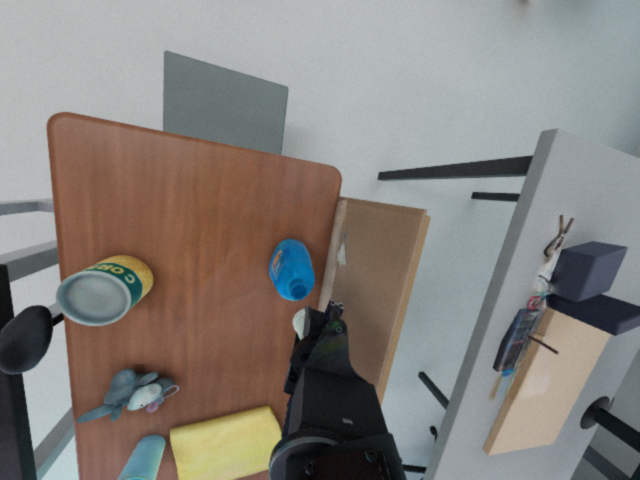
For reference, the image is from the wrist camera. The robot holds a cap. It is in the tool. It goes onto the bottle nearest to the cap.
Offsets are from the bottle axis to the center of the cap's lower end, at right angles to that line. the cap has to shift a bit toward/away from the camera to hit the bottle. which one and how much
toward, 13.4 mm
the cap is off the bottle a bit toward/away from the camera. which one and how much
away, 13.4 mm
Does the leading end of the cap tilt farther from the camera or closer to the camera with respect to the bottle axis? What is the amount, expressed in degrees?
Closer, 4°
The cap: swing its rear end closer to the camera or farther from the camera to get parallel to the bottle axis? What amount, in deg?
Closer, 4°
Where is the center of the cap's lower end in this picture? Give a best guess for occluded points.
(305, 319)
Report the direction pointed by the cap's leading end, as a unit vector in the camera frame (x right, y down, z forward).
[-0.28, -0.30, 0.91]
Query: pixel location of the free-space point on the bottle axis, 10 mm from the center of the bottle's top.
(300, 296)
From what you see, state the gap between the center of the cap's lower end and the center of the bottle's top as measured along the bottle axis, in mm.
30.5 mm
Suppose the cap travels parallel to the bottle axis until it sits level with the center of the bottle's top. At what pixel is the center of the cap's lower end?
(300, 302)
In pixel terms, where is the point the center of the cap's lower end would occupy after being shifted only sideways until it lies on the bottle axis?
(304, 306)
